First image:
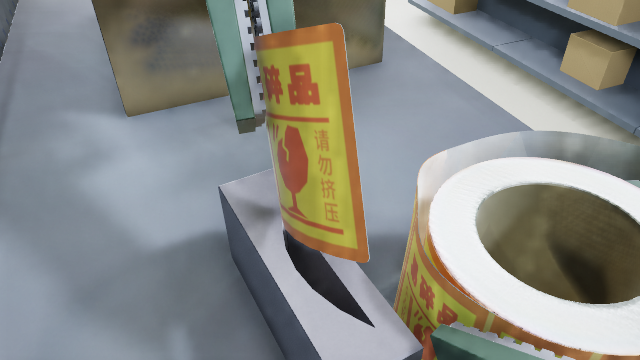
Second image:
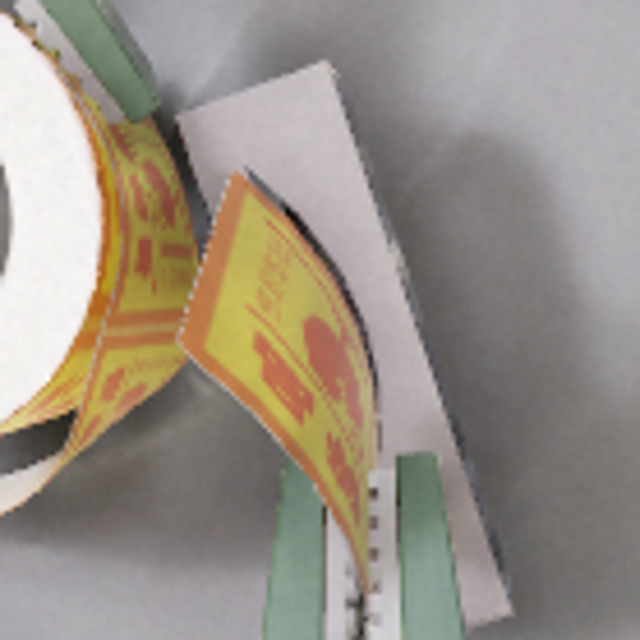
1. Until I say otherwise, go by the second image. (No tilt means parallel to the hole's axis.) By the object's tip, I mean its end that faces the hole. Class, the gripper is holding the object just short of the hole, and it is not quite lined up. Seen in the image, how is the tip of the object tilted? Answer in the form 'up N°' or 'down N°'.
up 23°
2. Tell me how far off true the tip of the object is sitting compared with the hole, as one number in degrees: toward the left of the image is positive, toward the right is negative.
3°
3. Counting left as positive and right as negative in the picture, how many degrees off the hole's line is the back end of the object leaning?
-3°
